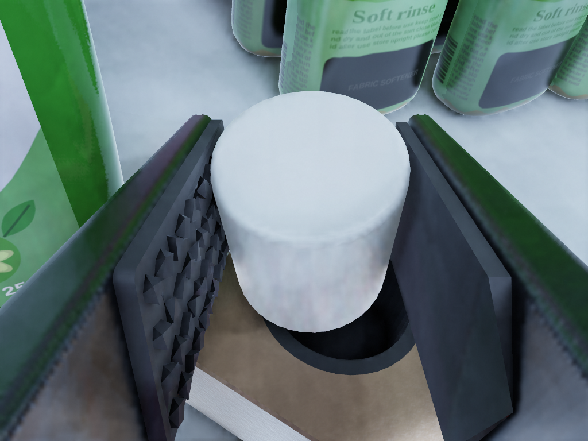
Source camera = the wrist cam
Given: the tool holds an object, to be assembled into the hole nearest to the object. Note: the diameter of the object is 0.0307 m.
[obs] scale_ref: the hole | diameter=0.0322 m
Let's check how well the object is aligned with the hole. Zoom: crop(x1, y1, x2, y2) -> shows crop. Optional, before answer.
crop(90, 50, 420, 380)
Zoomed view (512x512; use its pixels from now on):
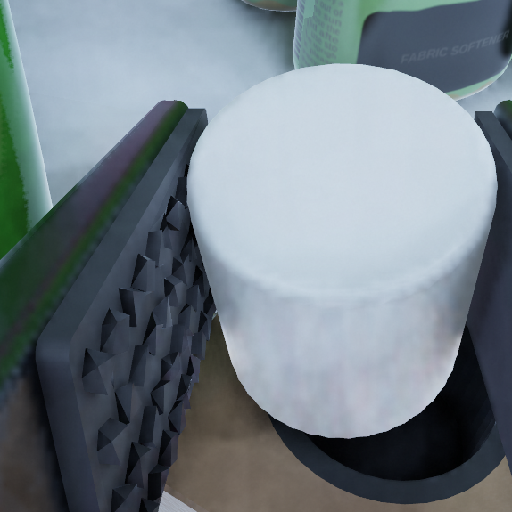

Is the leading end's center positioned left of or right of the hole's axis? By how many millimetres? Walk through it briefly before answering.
Leading end at (342, 330), hole at (391, 375)
Gap along the axis ≈ 11.1 mm
Pushed straight in, it lands at (332, 373)
Its miss has a component of 56.6 px left
Scale that way ≈ 6.83 px/mm
Offset = 56.6 / 6.83 = 8.3 mm
Final answer: 8.3 mm left

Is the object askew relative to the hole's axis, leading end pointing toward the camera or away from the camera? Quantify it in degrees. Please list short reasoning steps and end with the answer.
If it were straight, the object would be seen about 36° from end-on
It's seen about 28° from end-on
Its top leans 36 - 28 = 8° toward the camera, so its leading end points away from the camera
Final answer: 8 deg away

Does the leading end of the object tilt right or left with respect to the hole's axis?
Right

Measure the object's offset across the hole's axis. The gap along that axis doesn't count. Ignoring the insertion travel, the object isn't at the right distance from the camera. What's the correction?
Move it farther from the camera.

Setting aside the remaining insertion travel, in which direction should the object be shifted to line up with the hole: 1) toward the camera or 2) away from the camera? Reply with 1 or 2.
2

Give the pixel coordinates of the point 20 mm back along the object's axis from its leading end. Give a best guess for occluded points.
(341, 247)

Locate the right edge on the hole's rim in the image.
(498, 408)

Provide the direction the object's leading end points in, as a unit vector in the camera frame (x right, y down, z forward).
[0.04, 0.55, 0.84]

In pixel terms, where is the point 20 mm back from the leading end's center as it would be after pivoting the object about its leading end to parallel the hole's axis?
(365, 230)

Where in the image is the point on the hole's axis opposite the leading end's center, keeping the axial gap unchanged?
(406, 333)
